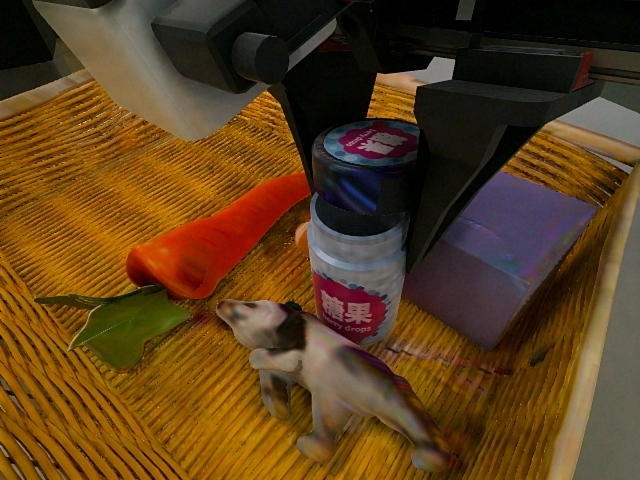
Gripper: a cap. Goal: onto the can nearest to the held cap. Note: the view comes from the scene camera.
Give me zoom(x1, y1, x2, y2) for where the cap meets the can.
zoom(310, 90, 500, 280)
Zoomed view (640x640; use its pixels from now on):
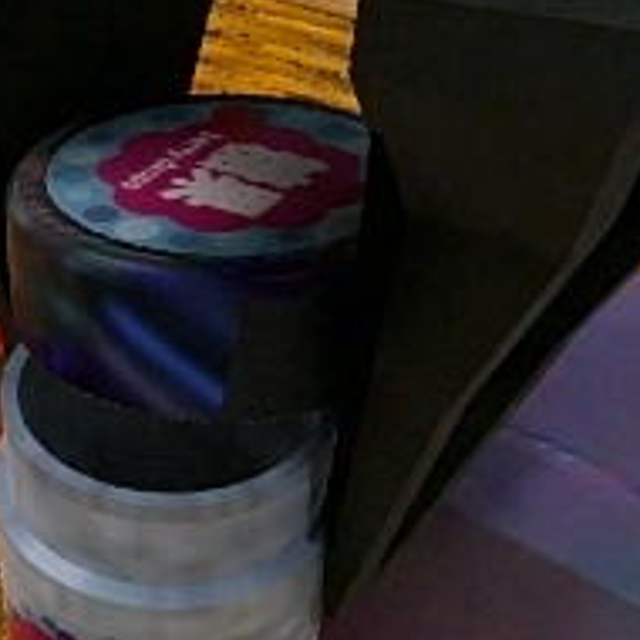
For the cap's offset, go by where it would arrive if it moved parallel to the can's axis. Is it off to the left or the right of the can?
right
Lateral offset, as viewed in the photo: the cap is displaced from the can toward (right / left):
Right
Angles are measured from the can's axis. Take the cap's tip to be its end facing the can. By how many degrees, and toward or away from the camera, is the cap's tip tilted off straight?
6 degrees, toward the camera.
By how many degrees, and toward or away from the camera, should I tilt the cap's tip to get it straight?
6 degrees, away from the camera.
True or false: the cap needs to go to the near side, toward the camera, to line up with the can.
True
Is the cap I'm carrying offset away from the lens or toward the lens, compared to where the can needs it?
It's offset away from the lens.
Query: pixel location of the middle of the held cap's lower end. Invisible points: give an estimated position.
[216, 305]
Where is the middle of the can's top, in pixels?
[168, 385]
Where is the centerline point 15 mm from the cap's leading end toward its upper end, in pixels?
[222, 188]
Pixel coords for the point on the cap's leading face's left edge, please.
[14, 301]
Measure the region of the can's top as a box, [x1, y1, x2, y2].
[0, 286, 339, 506]
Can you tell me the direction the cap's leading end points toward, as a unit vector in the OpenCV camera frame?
[0.05, 0.77, 0.63]
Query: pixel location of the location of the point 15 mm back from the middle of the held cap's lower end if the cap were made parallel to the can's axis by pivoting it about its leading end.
[224, 196]
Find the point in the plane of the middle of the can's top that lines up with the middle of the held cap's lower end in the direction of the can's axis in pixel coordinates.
[214, 335]
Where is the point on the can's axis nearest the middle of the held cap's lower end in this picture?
[169, 355]
